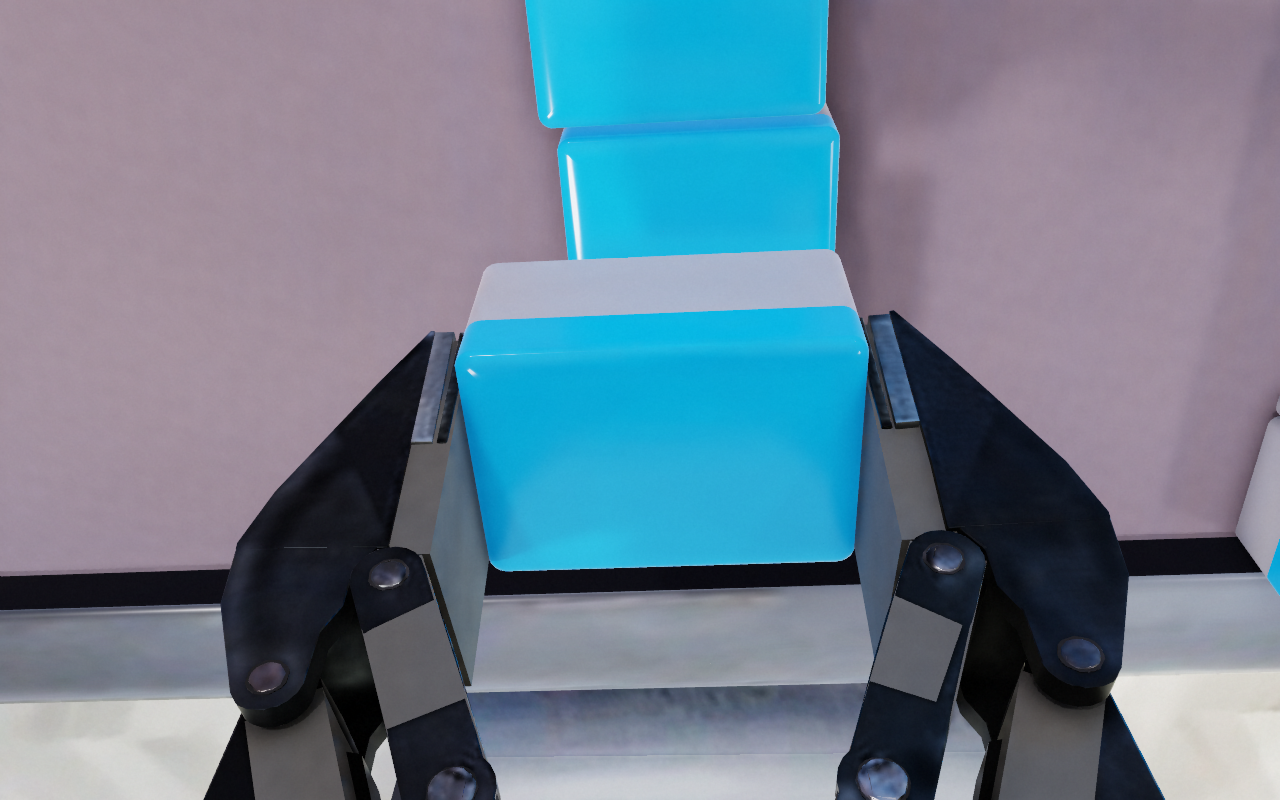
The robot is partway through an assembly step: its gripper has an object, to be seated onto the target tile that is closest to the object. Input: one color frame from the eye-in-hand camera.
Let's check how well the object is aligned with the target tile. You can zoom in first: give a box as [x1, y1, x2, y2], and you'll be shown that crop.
[420, 0, 990, 570]
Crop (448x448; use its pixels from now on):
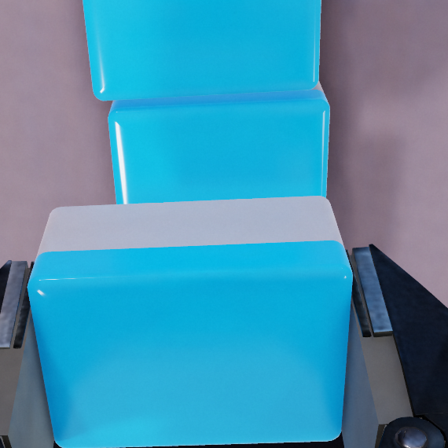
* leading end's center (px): (192,284)
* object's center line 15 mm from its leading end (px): (192,327)
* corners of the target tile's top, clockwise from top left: (106,110), (331,100), (324,245), (120,252)
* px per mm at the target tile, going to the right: 4.2
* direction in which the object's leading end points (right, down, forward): [0.02, -0.55, 0.83]
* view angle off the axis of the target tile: 22.4°
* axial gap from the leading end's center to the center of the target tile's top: 46 mm
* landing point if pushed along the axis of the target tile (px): (194,189)

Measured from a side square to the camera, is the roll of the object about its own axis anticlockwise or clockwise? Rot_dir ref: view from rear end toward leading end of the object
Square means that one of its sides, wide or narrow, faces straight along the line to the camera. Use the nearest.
anticlockwise

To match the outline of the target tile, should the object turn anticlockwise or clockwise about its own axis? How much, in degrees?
0.0°

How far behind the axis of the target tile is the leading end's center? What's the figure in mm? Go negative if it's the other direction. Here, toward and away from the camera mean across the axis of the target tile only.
2

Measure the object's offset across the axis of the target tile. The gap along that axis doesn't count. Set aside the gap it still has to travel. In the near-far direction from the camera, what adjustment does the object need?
Move it nearer the camera.

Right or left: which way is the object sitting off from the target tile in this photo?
left

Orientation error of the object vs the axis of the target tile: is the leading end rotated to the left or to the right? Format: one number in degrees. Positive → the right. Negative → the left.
-0.7

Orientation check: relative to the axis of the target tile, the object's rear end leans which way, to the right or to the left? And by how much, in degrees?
right, 0.7°

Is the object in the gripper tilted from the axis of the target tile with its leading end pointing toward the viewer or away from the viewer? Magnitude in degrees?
toward, 1.9°
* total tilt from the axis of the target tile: 2.0°
